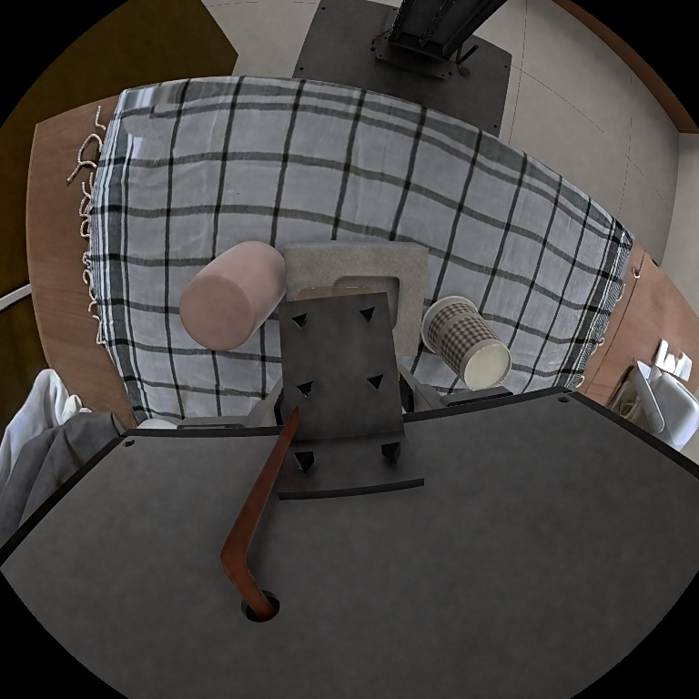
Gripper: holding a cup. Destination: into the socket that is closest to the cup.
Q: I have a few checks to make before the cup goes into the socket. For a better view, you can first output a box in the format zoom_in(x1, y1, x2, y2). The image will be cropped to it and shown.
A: zoom_in(170, 170, 430, 430)
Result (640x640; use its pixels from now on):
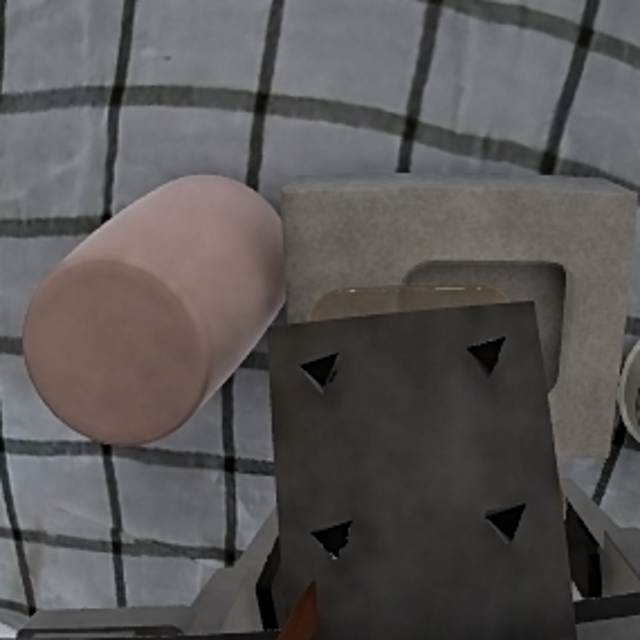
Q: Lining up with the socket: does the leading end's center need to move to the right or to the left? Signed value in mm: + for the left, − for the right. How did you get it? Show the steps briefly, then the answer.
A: Leading end at x=412, y=377, socket at x=488, y=348
Gap along the axis ≈ 29.1 mm
Pushed straight in, it lands at x=410, y=346
Its miss has a component of 76.1 px to the left
Scale that way ≈ 2.79 px/mm
Offset = 76.1 / 2.79 = 27.3 mm
Final answer: -27.3
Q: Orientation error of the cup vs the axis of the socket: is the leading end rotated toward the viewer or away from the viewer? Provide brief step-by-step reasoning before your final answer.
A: If it were straight, the cup would be seen about 22° from end-on
It's seen about 28° from end-on
Its rear end leans 28 - 22 = 6° away from the viewer, so its leading end points toward the viewer
Final answer: toward
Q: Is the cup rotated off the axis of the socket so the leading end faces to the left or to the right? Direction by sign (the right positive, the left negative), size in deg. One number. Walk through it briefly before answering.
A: Leading end at x=412, y=377
10 mm back along its center line: x=413, y=392
If it were straight, that would be at x=412, y=389
The difference has a component of 0.0 px to the left
At about 3.25 px/mm, that's 0.0 / 3.25 = 0.0 mm
Its rear end leans asin(0.0 / 10) = 0° that way
Final answer: 0
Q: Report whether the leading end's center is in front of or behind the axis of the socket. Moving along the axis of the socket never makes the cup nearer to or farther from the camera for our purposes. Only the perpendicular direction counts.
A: in front
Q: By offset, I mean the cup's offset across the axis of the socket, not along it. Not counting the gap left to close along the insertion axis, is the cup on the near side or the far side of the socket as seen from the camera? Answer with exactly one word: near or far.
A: near
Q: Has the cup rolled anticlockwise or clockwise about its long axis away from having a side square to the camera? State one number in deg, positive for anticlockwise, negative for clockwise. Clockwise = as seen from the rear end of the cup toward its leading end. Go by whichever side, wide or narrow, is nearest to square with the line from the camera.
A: -3
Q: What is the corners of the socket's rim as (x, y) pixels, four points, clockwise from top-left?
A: x=397, y=260, x=583, y=262, x=568, y=427, x=399, y=430
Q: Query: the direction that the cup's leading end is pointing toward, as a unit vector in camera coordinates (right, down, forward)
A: [-0.08, -0.54, 0.84]
